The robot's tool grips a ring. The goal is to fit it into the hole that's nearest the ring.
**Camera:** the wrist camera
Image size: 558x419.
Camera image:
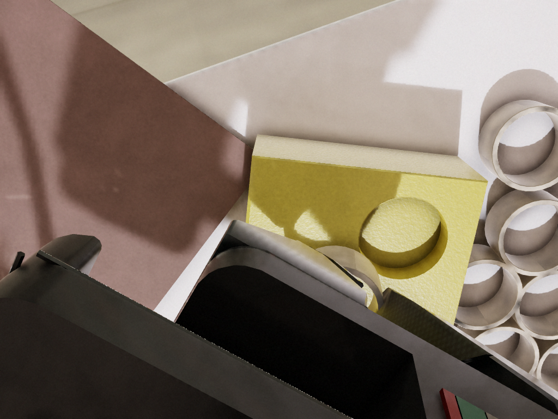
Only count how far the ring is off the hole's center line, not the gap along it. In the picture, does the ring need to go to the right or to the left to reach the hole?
It needs to go to the right.
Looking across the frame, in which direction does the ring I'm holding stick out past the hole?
To the left.
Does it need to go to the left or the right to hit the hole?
right
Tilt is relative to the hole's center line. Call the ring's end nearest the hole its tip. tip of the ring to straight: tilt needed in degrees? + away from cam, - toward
-2°
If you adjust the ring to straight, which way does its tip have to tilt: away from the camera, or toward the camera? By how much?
Toward the camera, 2 degrees
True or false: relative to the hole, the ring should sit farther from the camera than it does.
False
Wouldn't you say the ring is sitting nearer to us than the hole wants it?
No
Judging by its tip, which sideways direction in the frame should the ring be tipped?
Left
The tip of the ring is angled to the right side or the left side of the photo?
It is angled to the right side.
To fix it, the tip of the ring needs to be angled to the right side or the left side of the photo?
It needs to be angled to the left side.
